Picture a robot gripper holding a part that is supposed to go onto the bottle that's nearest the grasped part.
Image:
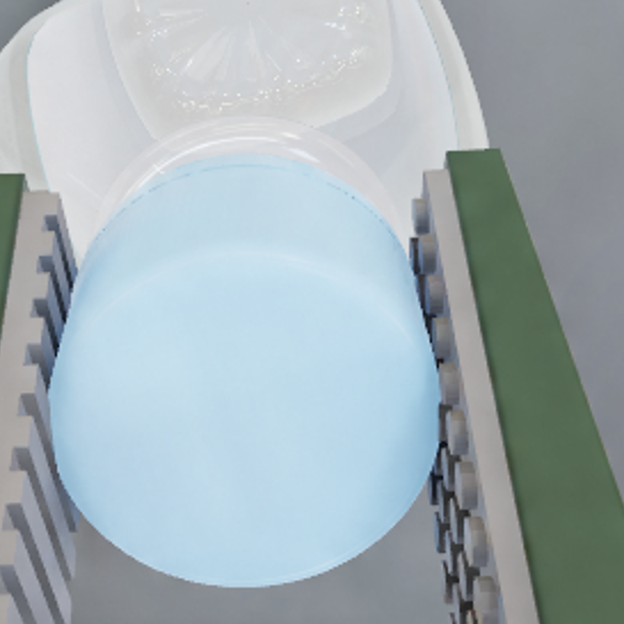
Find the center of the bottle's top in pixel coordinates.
[247, 272]
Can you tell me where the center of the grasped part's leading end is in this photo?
[246, 311]
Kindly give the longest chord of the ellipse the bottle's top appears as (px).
324
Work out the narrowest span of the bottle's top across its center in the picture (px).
295
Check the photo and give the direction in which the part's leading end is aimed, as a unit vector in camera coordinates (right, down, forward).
[-0.03, -0.30, 0.95]
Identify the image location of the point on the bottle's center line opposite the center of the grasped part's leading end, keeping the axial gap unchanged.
[247, 334]
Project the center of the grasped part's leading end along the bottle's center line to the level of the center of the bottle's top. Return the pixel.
[246, 251]
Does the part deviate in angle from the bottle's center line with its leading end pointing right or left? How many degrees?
0°
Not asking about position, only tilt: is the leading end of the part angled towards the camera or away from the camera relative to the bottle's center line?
towards
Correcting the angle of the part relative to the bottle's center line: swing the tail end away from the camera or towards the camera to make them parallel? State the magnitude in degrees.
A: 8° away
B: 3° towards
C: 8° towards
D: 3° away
B
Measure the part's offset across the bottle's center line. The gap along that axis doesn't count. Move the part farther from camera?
Yes
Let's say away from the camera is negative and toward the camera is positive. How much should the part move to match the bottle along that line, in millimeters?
-2.3 mm
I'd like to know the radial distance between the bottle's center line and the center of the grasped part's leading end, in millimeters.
2.3
